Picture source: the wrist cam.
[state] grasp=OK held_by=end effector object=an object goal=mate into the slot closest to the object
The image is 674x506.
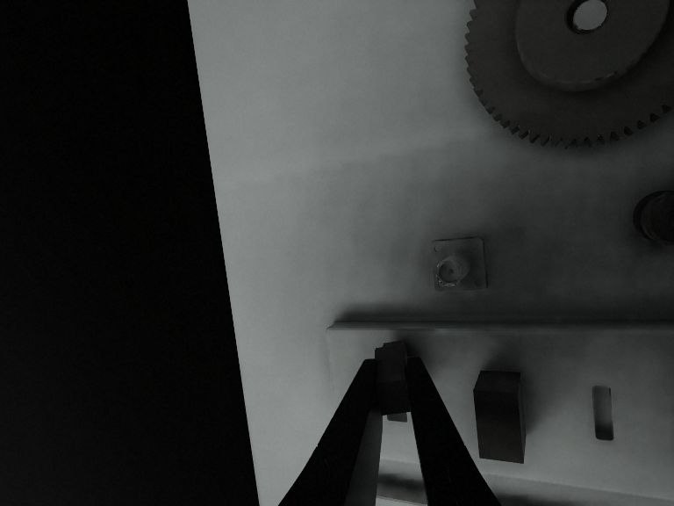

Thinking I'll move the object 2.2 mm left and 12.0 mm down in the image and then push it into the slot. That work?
No. Swing the object's back end 14° left and 3° down in the image, pivoting on its leading end. Turn it 6° clockwise, as seen from its back end. Then make that move, and slide it straight in.

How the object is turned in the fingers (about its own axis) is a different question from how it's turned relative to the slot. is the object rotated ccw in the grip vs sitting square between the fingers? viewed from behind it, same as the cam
yes

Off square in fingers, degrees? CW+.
-6°
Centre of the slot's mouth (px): (394, 395)
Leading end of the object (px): (398, 367)
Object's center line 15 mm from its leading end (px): (395, 383)
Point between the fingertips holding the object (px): (391, 368)
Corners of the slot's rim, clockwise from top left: (381, 368), (401, 369), (407, 422), (387, 420)
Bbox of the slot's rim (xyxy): [381, 368, 407, 422]
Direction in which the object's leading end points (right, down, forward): [0.19, -0.09, 0.98]
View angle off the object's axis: 20°
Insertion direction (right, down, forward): [0.43, -0.13, 0.89]
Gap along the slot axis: 3.0 mm
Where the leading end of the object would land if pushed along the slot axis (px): (401, 364)
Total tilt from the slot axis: 14°
